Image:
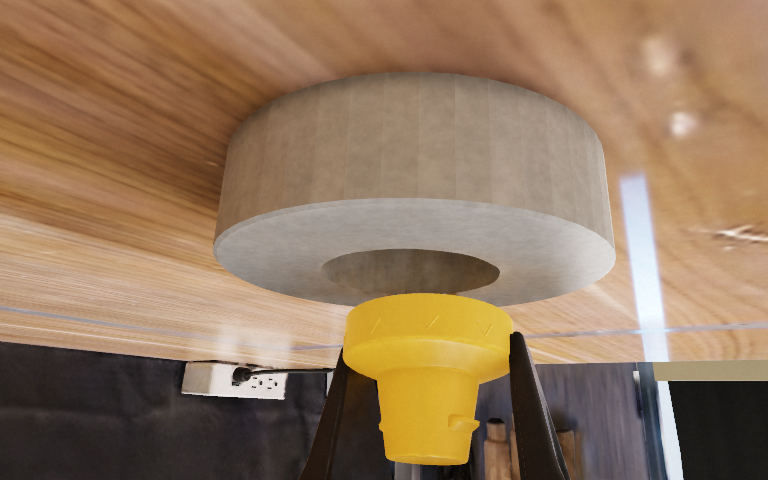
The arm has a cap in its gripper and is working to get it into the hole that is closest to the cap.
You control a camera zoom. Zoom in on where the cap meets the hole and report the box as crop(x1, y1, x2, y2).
crop(200, 70, 610, 480)
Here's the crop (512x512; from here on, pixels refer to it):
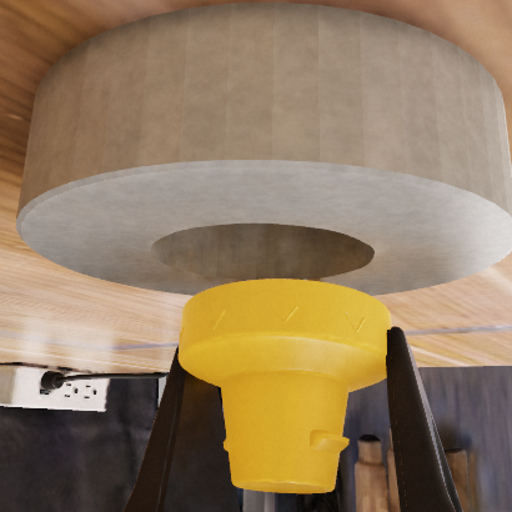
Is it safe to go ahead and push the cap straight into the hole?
No. Tilt the cap's rear end 10.3 degrees to the far side, pivoting on its leading end. Move the cap 5 mm left and 4 mm to the near side. Then push it straight in.
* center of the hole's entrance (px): (261, 256)
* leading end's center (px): (285, 318)
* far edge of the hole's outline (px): (263, 280)
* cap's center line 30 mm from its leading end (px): (282, 484)
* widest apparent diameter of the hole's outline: 223 px
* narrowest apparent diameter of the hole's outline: 57 px
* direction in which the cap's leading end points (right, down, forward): [0.06, -0.87, 0.48]
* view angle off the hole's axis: 75.4 degrees
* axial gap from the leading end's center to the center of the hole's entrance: 11 mm
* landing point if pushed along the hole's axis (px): (285, 262)
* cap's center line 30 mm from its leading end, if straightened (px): (283, 484)
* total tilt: 10.4 degrees
